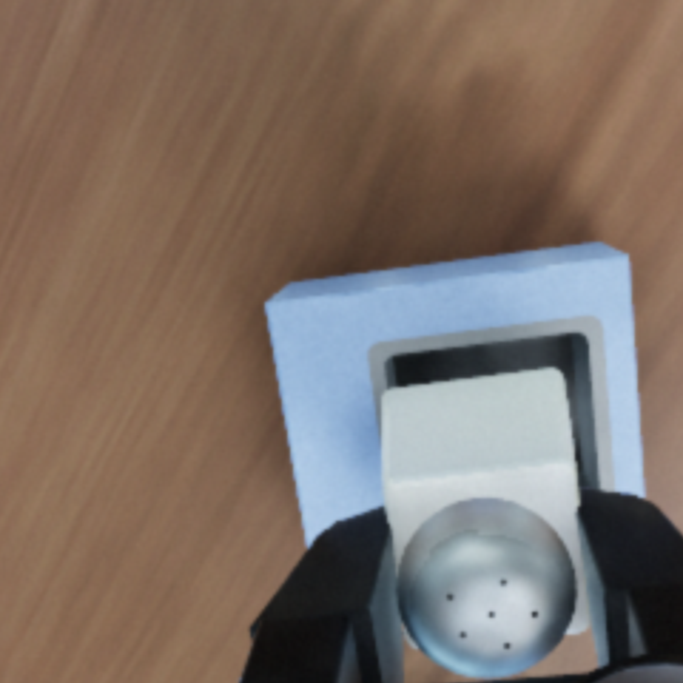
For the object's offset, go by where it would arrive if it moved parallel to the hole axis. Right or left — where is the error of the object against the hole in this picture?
Left

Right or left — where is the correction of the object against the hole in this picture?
Right

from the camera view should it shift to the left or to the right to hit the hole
to the right

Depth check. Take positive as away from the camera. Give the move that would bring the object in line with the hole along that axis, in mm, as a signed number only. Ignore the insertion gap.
-3.7

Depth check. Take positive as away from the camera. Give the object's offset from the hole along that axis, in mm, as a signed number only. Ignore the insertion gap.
+3.7

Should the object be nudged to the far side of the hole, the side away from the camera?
No
